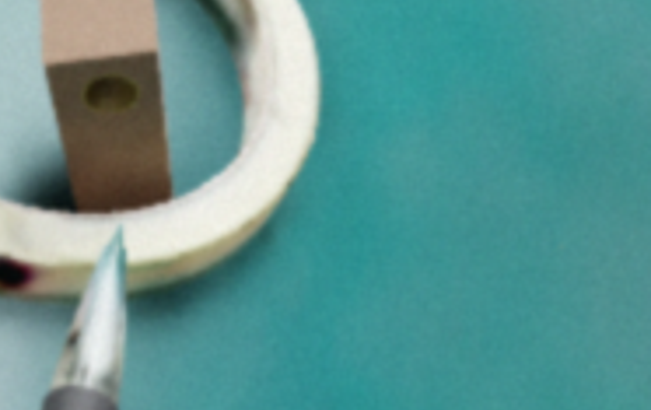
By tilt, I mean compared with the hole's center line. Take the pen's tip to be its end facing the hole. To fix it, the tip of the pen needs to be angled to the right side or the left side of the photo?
It needs to be angled to the left side.
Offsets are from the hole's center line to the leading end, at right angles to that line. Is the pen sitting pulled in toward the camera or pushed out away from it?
Pulled in toward the camera, 2.6 mm.
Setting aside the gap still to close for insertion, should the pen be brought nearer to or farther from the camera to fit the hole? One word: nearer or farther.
farther
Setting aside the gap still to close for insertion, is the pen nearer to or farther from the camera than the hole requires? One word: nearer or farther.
nearer
